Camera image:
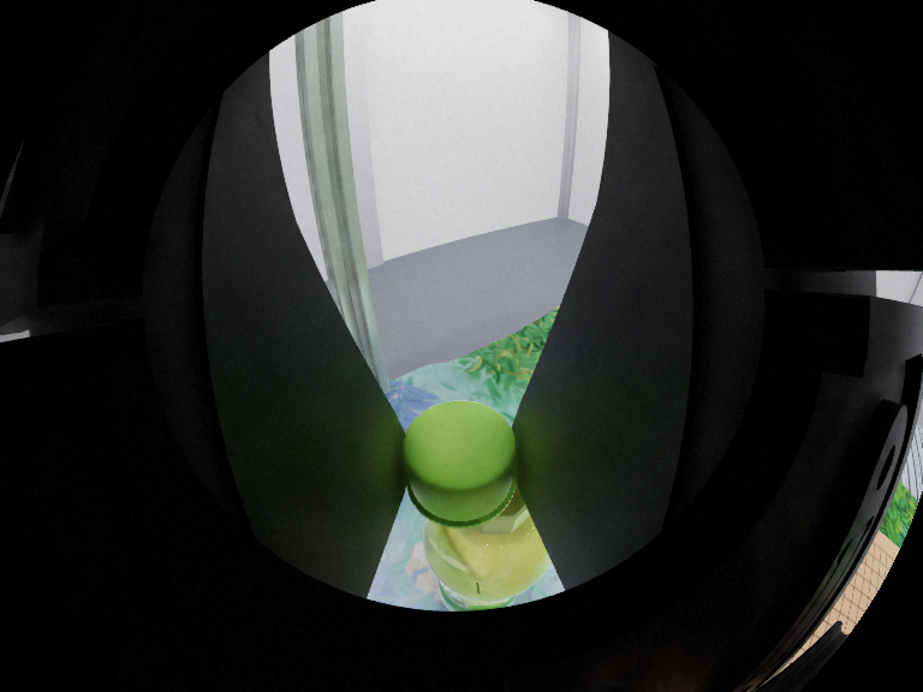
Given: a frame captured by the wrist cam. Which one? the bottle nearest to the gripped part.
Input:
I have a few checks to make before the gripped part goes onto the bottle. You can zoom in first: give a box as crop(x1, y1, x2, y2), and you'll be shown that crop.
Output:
crop(320, 370, 590, 640)
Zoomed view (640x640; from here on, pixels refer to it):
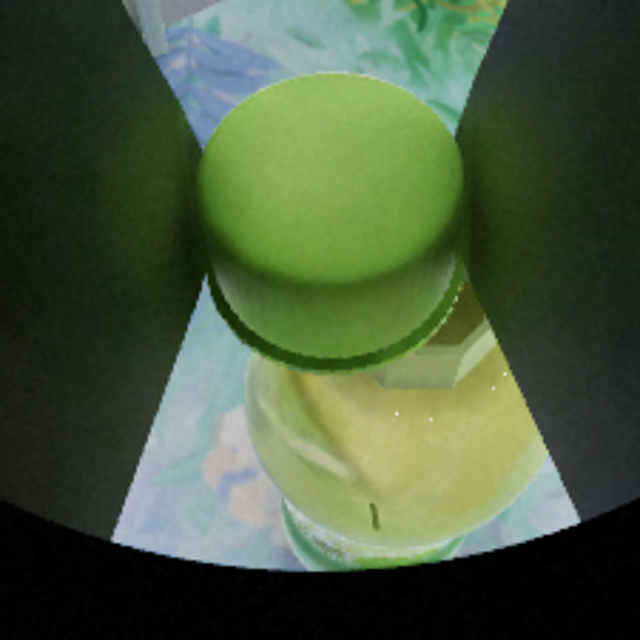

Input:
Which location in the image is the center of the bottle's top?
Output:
(425, 278)

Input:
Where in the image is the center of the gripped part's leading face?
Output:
(335, 256)

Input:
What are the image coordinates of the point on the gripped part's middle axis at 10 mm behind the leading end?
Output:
(332, 214)

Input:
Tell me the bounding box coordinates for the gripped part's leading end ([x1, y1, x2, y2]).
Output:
[207, 154, 464, 376]

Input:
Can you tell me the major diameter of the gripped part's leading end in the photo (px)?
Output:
258

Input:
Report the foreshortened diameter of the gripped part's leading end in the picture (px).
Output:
220

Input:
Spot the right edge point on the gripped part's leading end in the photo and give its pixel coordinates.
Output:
(466, 264)

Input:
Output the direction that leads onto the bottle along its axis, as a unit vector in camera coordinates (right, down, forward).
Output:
[0.01, 0.78, 0.63]

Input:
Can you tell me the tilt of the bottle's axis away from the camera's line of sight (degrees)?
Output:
27

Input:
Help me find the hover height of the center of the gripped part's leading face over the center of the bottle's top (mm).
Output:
16.3

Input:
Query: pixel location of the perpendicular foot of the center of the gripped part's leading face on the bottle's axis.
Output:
(435, 222)

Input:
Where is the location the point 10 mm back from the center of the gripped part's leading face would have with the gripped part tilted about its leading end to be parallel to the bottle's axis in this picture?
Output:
(334, 216)

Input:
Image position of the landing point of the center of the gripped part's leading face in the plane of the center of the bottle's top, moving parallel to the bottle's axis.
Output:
(336, 309)

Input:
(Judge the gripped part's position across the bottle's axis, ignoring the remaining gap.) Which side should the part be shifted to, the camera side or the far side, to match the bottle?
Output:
The far side, 6.3 mm.

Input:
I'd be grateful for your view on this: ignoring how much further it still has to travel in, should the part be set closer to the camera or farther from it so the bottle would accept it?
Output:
farther

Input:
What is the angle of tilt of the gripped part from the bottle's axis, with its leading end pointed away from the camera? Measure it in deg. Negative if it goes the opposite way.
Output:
-1

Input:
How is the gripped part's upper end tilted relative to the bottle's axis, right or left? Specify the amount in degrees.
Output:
1° left
